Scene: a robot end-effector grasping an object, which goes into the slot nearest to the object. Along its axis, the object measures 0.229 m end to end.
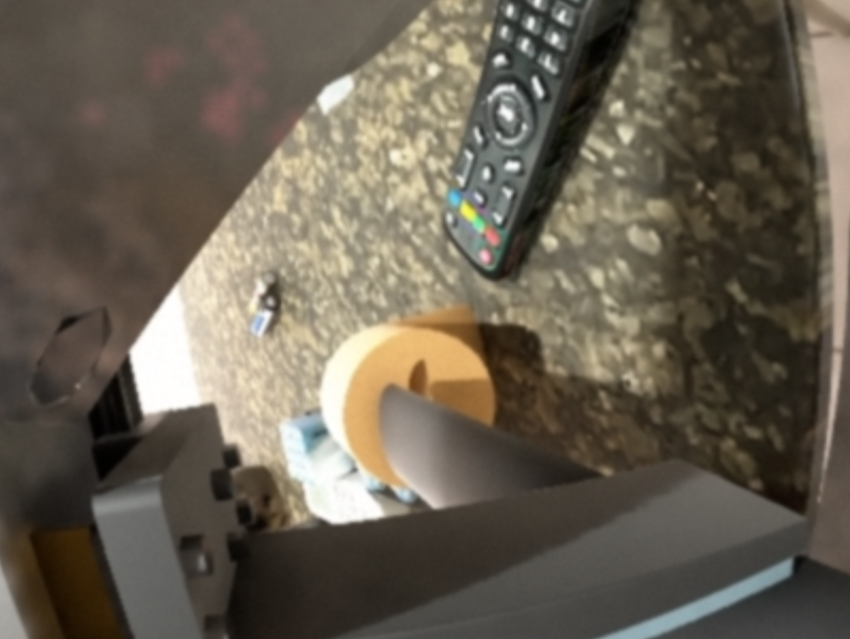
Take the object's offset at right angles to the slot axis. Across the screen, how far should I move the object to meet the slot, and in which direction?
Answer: 14.6 mm to the right
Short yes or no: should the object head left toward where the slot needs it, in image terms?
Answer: No
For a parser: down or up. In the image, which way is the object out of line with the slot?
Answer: down
